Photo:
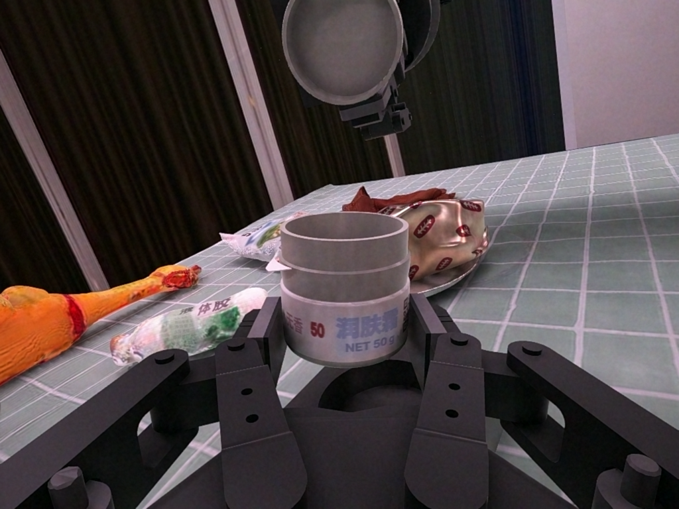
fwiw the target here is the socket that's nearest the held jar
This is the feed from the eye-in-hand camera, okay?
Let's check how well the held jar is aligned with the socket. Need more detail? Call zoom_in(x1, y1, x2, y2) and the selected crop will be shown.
zoom_in(210, 189, 530, 509)
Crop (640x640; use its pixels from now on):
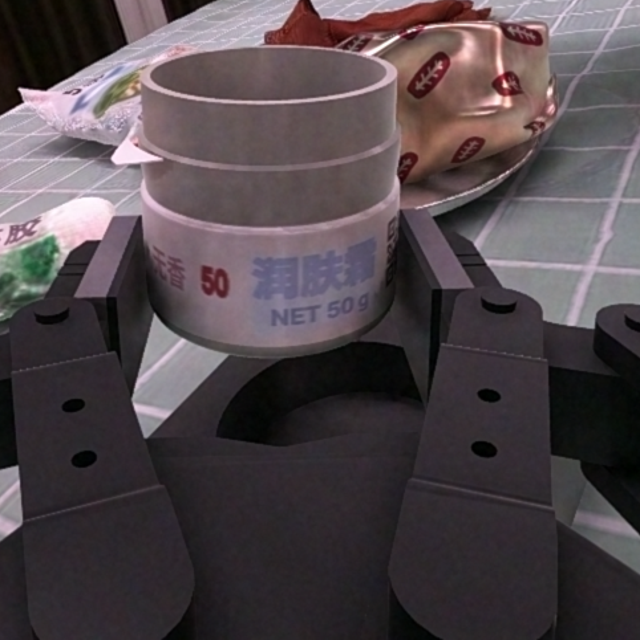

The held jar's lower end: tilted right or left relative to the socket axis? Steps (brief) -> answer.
Lower end at [271, 296]
30 mm back along its center line: [269, 153]
If it were straight, that would be at [234, 158]
The difference has a component of 35.3 px right
At about 5.36 px/mm, that's 35.3 / 5.36 = 6.6 mm
Its top leans asin(6.6 / 30) = 13° that way, so its lower end points left
So: Left

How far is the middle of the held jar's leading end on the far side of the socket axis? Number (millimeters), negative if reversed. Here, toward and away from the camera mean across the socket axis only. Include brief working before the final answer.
Lower end at [271, 296], socket at [333, 414]
Gap along the axis ≈ 29.6 mm
Pushed straight in, it lands at [304, 417]
Its miss has a component of 4.5 px to the far side
Scale that way ≈ 3.14 px/mm
Offset = 4.5 / 3.14 = 1.4 mm
So: +1.4
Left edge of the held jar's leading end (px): [153, 303]
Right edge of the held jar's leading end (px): [386, 288]
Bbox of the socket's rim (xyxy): [215, 341, 457, 510]
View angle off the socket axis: 52 degrees
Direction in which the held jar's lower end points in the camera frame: [0.02, 0.95, 0.30]
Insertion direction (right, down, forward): [0.24, 0.92, 0.30]
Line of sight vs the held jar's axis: 60 degrees
